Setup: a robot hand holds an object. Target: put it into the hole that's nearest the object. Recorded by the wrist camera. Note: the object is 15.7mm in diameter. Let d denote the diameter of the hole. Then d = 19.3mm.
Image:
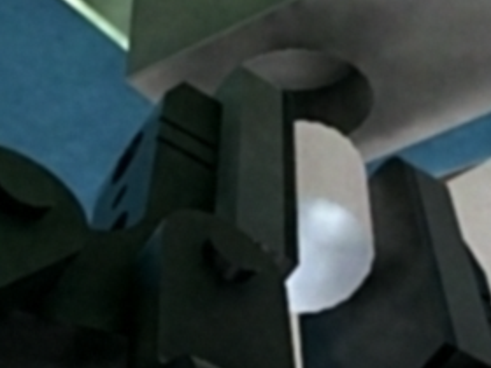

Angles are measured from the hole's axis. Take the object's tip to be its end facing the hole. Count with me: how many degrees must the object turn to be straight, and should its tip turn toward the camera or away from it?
23 degrees, toward the camera.

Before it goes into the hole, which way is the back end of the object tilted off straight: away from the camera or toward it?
The back end is tilted 23° toward the camera.
